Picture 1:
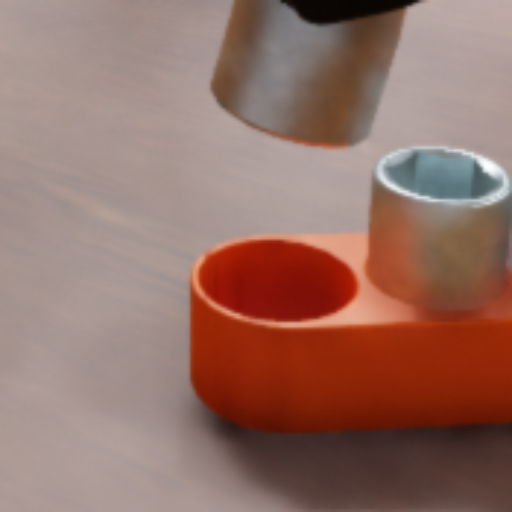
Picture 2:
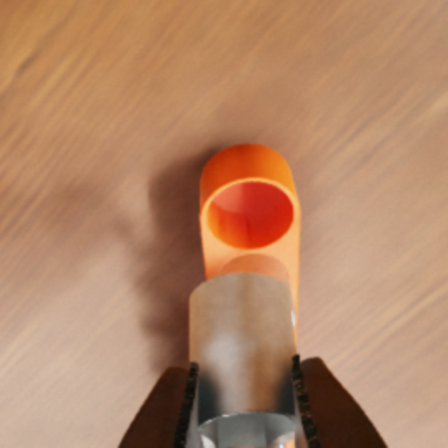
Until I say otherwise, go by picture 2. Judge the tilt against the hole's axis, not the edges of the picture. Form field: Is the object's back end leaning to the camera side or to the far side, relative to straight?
The back end leans 14° to the far side.
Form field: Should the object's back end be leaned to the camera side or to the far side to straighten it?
The back end should be leaned 14° to the camera side.
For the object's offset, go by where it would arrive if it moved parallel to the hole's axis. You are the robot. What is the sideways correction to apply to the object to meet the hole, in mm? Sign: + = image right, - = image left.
+3.2 mm
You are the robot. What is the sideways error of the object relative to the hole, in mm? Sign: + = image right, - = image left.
-3.2 mm
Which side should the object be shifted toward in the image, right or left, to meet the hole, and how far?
Right, 3.2 mm
